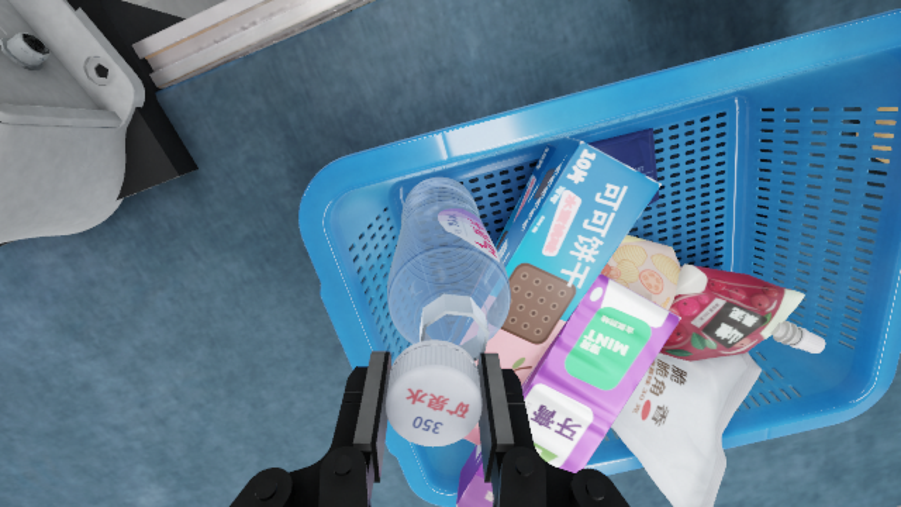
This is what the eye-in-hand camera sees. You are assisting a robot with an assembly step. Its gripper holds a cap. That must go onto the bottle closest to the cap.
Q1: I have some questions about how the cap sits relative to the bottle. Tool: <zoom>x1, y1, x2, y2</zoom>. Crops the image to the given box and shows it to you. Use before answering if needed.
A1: <zoom>340, 250, 530, 440</zoom>
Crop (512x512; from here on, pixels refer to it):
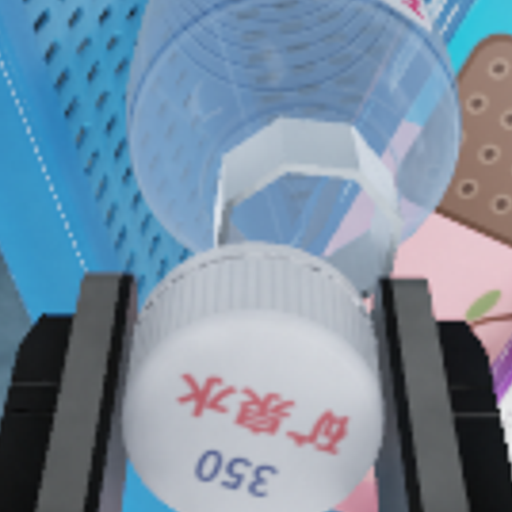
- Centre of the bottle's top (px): (307, 245)
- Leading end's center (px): (254, 347)
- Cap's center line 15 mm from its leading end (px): (253, 421)
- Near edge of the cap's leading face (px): (246, 241)
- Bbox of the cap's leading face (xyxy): [134, 241, 374, 445]
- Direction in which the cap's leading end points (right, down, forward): [-0.03, -0.31, 0.95]
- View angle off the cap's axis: 35.5°
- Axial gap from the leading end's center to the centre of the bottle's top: 8.7 mm
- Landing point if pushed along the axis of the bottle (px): (253, 306)

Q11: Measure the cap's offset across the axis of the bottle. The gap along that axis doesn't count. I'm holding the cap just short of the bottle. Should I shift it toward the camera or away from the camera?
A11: I should shift it toward the camera.

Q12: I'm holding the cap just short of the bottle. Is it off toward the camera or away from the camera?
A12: It's off away from the camera.

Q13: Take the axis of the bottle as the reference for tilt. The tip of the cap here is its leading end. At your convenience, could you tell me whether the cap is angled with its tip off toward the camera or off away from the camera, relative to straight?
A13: Away

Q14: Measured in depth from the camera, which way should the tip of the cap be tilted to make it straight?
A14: Toward the camera
